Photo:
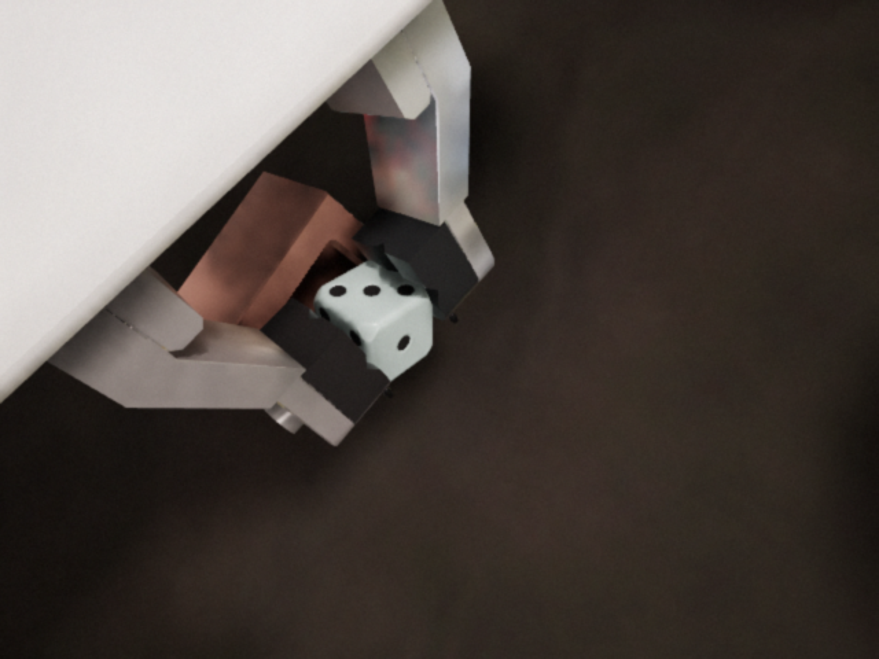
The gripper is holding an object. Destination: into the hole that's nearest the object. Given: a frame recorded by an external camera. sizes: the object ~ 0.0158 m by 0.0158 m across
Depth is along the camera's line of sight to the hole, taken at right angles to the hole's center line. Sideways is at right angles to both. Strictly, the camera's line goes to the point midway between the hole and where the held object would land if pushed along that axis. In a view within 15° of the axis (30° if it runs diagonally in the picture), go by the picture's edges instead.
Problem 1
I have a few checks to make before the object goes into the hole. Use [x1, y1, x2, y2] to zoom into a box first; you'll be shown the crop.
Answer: [210, 190, 410, 390]
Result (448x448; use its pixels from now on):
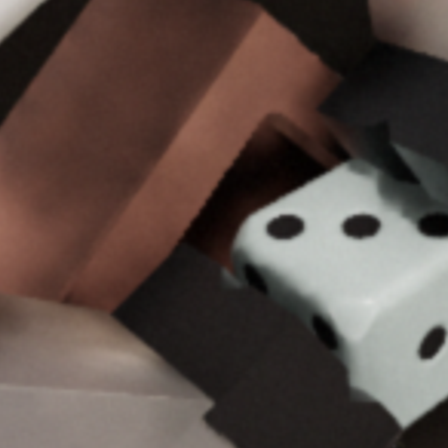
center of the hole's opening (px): [283, 233]
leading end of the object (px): [308, 255]
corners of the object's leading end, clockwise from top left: [217, 225], [370, 141], [383, 279], [247, 366]
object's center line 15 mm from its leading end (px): [427, 339]
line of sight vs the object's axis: 50°
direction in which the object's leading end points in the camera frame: [-0.72, -0.47, 0.50]
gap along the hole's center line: 5.0 mm
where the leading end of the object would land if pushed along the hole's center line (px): [278, 238]
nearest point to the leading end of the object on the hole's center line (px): [313, 250]
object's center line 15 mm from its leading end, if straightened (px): [409, 313]
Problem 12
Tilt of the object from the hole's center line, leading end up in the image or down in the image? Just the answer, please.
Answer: up
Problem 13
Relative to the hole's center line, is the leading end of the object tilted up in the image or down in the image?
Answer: up
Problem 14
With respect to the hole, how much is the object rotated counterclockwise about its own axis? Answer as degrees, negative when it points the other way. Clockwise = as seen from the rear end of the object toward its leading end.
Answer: -33
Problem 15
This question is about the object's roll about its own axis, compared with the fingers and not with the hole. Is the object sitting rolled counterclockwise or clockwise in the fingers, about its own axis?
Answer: clockwise
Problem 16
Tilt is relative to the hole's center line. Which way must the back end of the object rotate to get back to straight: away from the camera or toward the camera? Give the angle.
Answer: Toward the camera, 14°
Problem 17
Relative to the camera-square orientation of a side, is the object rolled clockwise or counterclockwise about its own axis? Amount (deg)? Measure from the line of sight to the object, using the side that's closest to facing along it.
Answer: clockwise, 34°
